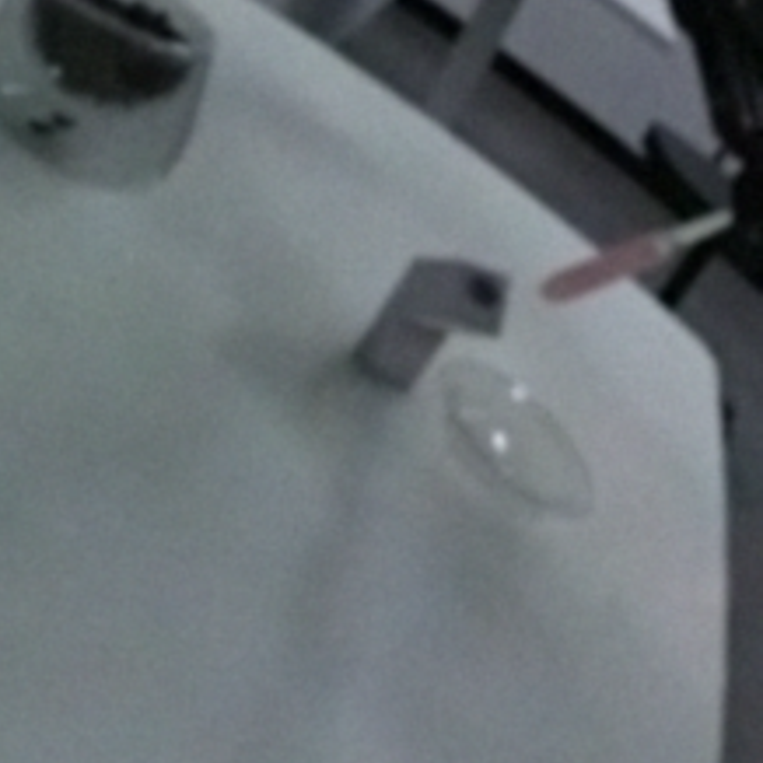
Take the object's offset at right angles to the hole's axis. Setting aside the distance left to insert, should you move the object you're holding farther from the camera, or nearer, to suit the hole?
Nearer
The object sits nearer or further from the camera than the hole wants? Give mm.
Further, 7.0 mm.
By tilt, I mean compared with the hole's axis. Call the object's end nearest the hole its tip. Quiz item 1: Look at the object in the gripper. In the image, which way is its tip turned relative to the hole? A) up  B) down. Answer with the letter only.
B
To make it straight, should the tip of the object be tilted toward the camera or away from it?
The tip should be tilted 12.1° away from the camera.
